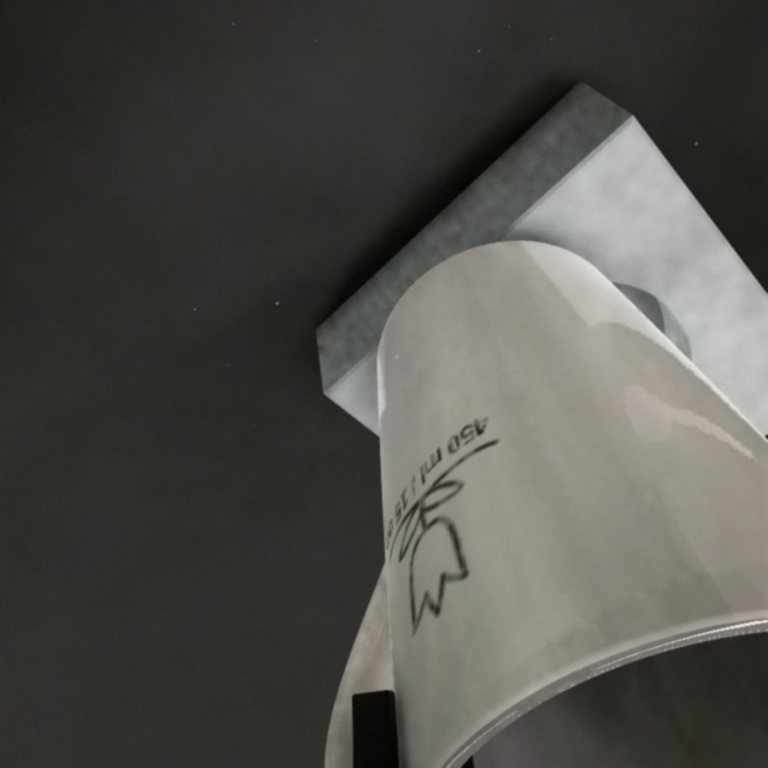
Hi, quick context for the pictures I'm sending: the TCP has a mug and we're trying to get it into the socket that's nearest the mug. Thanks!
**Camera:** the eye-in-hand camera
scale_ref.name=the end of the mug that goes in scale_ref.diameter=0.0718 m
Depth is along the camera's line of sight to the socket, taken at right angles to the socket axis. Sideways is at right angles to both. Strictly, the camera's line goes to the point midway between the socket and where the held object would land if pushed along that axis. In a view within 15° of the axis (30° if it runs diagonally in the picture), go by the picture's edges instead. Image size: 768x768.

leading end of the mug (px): [500, 353]
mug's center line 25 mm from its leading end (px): [522, 405]
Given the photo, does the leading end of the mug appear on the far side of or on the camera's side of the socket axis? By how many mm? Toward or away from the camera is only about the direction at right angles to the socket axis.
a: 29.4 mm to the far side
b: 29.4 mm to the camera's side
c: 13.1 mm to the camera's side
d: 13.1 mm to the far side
b
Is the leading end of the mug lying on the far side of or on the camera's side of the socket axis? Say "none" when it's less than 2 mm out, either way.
camera's side
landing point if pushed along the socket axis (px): [494, 342]
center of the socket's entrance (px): [573, 392]
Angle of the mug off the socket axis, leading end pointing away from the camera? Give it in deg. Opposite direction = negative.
0
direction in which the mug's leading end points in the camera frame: [-0.11, -0.55, 0.83]
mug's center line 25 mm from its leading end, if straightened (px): [525, 403]
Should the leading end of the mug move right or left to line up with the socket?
right
